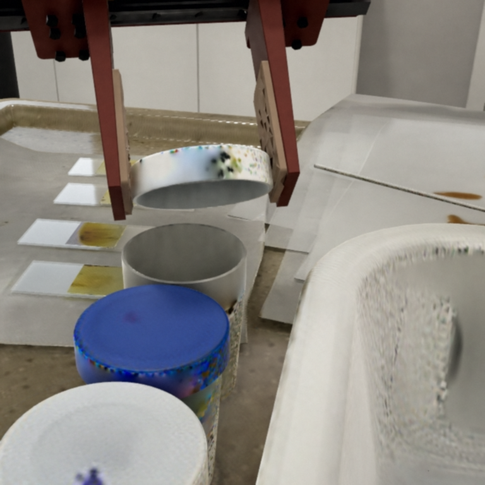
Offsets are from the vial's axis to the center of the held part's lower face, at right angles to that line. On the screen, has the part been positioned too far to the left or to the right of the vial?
It has been positioned too far to the right.
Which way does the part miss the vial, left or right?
right
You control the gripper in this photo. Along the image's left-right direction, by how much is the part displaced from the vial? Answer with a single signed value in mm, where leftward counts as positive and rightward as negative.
-6 mm
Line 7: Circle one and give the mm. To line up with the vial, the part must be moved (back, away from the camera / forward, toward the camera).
Forward, toward the camera, 1 mm
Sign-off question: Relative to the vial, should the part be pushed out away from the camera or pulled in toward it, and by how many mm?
In toward the camera, 1 mm
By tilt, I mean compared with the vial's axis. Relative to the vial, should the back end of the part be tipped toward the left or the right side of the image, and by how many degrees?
Toward the right side, 4 degrees
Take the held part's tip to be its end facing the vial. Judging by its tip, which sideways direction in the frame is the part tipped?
Right
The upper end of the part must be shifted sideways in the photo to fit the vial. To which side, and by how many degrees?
Right, 4°
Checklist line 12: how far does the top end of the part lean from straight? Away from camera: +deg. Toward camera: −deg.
36°
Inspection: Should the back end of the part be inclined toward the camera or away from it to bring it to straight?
The back end should be inclined 36° toward the camera.
